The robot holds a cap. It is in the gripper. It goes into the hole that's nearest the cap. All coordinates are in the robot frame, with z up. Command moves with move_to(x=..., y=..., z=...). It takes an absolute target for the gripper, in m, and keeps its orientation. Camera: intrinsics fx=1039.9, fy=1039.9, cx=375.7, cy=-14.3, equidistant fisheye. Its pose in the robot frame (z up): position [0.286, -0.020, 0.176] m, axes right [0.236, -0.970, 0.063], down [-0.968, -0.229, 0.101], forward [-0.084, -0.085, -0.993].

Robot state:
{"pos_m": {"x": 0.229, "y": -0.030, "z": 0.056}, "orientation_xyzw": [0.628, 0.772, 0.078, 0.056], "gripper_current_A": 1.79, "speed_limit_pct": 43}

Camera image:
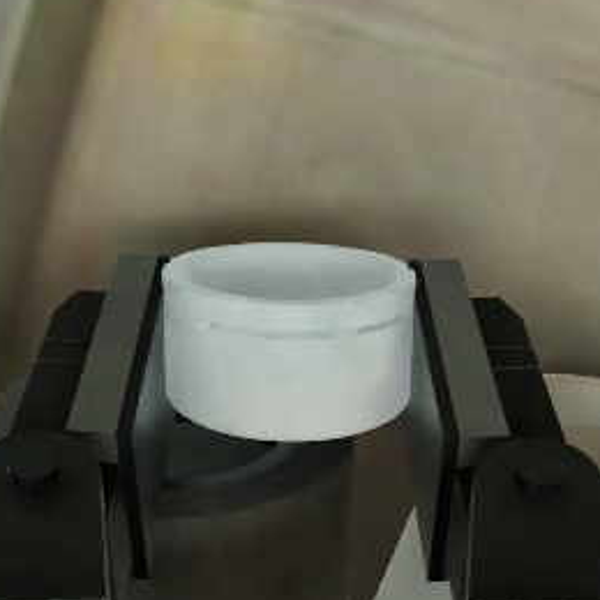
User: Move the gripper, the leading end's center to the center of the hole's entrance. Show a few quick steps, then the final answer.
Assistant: Now at {"x": 0.229, "y": -0.030, "z": 0.056}
Move by {"x": -0.010, "y": 0.014, "z": -0.007}
x: 0.229 - 0.010 = 0.219
y: -0.030 + 0.014 = -0.016
z: 0.056 - 0.007 = 0.049
Answer: move_to(x=0.219, y=-0.016, z=0.049)
